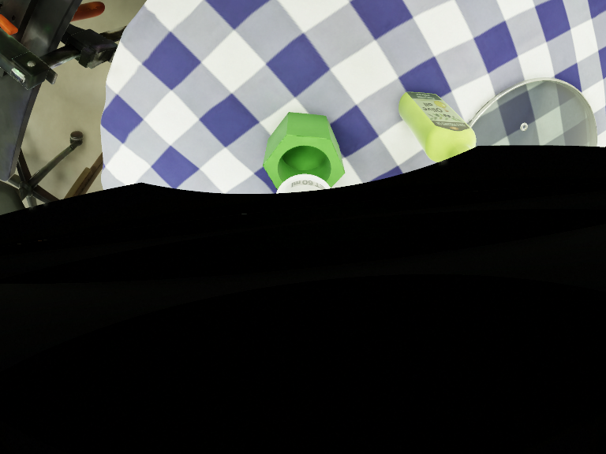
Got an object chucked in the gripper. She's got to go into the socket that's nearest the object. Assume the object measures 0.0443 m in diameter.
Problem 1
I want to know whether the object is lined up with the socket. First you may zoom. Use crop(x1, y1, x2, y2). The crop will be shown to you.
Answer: crop(250, 110, 380, 240)
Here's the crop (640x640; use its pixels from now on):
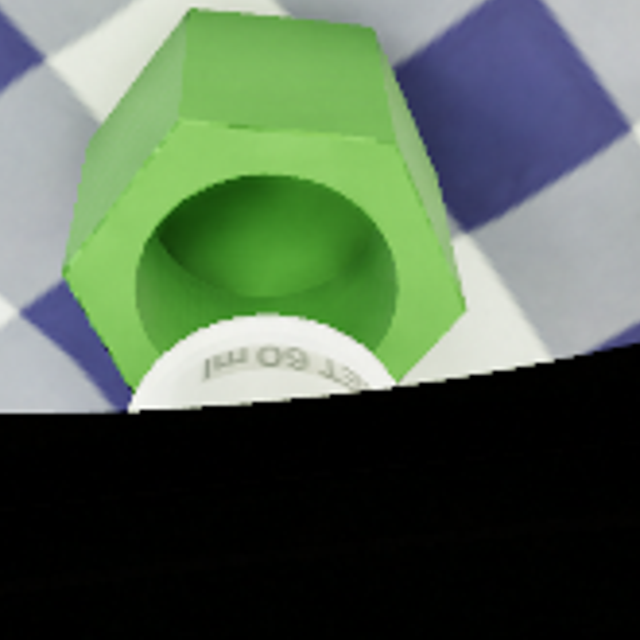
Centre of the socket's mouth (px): (266, 292)
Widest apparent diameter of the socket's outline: 263 px
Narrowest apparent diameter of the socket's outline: 225 px
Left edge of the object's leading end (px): (122, 456)
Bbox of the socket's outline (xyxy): [134, 174, 397, 400]

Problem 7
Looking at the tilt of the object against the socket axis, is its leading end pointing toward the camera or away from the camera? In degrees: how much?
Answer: Away, 13 deg
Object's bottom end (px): (267, 452)
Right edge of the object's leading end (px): (412, 449)
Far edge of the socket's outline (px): (268, 400)
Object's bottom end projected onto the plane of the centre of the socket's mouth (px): (265, 316)

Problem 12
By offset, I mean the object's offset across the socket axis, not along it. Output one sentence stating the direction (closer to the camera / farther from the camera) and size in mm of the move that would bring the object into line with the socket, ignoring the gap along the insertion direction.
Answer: Move it 5 mm closer to the camera.

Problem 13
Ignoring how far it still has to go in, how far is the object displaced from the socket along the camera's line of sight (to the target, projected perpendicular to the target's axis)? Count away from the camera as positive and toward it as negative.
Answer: +5 mm
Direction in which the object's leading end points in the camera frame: [-0.01, -0.49, 0.87]
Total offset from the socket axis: 5 mm
